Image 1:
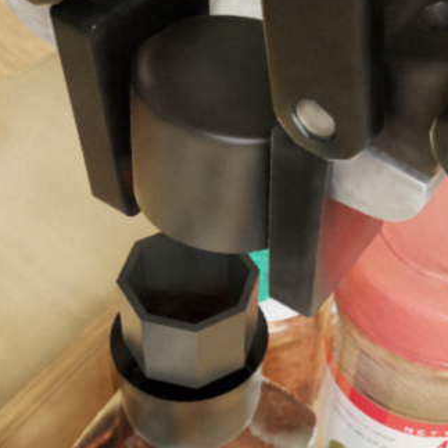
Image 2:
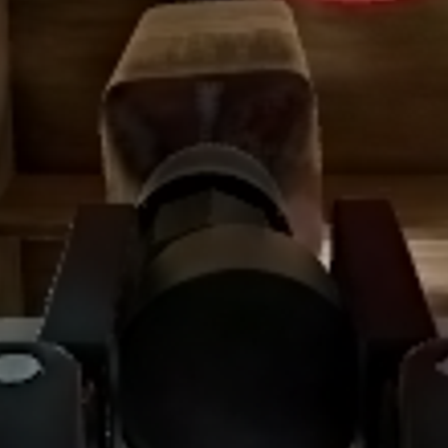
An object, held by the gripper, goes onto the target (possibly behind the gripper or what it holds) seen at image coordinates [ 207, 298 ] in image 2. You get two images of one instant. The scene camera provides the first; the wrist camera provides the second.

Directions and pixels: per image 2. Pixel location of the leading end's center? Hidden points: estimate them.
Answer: [236, 328]
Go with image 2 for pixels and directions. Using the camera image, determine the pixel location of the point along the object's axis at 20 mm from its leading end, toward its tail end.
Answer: [238, 394]
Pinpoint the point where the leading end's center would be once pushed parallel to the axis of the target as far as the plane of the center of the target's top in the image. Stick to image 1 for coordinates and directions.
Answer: [228, 270]
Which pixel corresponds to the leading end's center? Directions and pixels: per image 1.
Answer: [229, 187]
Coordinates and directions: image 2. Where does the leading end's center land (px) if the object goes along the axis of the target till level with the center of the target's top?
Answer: [236, 269]
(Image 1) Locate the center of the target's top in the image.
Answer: [190, 275]
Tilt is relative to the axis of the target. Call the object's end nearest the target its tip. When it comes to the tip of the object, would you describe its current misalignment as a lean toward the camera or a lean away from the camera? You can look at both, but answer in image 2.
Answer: Away
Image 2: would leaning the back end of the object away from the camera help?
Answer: yes
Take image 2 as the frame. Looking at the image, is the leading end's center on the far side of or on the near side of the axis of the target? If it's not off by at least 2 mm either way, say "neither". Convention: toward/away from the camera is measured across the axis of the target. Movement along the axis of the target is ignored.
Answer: Near side
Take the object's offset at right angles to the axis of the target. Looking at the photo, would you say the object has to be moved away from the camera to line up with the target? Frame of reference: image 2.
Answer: Yes
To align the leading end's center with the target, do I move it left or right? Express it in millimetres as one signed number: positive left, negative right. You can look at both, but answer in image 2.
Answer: 3.8
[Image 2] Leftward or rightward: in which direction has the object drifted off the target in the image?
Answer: Rightward
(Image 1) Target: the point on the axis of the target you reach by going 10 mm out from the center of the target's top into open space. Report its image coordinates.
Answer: [188, 233]
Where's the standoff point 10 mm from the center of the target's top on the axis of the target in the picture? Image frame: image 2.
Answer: [205, 329]
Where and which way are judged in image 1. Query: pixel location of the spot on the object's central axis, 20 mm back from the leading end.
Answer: [239, 71]
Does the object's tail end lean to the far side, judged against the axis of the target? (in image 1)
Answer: Yes
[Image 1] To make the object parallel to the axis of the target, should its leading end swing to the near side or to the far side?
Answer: Far side
